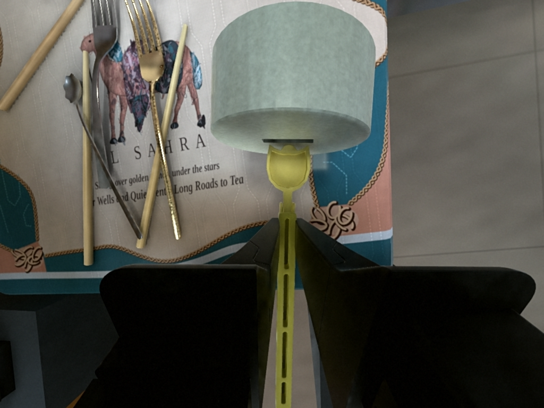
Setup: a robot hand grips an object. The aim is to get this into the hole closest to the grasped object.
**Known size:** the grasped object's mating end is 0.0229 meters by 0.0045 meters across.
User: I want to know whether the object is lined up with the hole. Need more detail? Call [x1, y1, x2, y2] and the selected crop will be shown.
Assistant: [180, 130, 380, 330]
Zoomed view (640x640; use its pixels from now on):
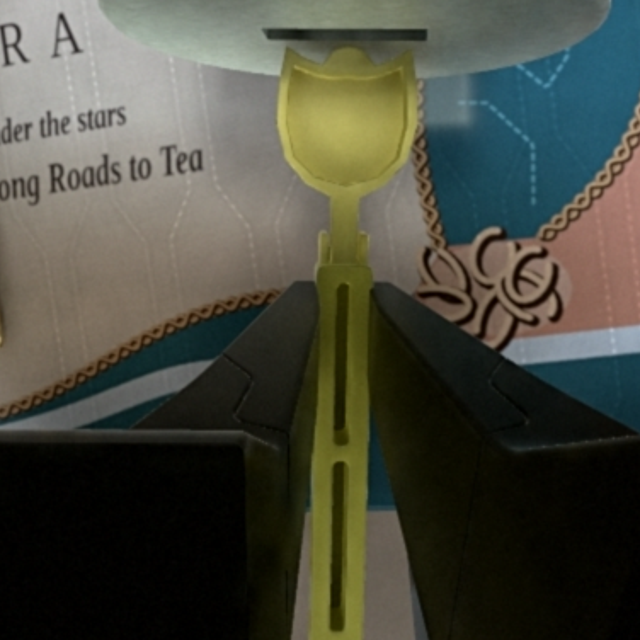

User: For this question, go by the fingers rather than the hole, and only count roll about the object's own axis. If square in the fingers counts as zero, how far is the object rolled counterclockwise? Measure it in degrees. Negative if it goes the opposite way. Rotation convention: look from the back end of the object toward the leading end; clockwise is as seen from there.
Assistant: -1

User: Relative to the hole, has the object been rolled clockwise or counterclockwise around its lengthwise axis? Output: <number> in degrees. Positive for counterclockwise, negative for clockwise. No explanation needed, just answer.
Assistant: -8

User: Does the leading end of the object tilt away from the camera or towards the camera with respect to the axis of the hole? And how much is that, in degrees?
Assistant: Towards, 4°

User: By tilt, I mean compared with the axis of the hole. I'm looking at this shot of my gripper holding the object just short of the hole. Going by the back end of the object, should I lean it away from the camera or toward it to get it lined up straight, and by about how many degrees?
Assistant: Toward the camera, 4°

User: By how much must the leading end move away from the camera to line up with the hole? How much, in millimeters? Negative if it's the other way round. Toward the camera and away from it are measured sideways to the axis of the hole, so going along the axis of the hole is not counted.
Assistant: -5

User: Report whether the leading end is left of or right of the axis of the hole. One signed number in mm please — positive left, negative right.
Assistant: 0

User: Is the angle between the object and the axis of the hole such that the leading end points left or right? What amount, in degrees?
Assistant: Left, 1°

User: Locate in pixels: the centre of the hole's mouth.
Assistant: [345, 34]

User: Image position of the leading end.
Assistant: [347, 48]

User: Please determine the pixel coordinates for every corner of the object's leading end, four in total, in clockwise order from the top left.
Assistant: [284, 45], [413, 47], [408, 52], [284, 50]

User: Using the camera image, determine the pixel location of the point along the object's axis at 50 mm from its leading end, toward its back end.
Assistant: [341, 347]

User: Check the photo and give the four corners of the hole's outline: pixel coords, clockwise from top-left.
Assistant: [260, 28], [431, 28], [426, 41], [267, 39]

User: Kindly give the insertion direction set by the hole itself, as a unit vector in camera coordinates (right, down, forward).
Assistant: [0.04, -1.00, -0.06]

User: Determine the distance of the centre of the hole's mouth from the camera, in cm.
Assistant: 10.1 cm

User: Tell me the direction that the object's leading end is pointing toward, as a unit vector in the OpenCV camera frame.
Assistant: [0.01, -0.99, -0.13]

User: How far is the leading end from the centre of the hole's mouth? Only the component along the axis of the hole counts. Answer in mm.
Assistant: 1 mm

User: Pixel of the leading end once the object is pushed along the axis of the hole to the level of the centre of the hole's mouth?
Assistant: [348, 42]

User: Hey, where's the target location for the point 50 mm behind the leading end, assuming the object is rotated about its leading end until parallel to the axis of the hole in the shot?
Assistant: [334, 352]
